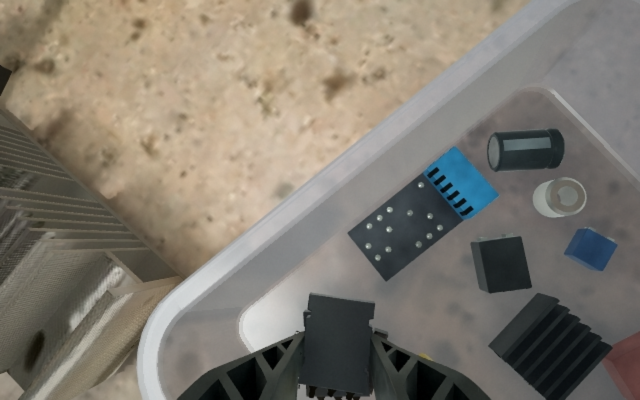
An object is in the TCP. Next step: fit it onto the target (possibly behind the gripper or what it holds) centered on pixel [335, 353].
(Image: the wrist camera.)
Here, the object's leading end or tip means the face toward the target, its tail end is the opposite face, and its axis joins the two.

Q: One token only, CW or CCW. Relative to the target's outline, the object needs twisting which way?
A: CCW
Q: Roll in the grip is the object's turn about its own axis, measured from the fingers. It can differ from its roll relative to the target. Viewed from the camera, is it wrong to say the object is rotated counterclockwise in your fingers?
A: Yes
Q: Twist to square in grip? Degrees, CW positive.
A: -7°
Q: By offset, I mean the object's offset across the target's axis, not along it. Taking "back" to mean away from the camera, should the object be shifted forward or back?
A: back
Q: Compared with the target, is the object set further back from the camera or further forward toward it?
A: Further forward
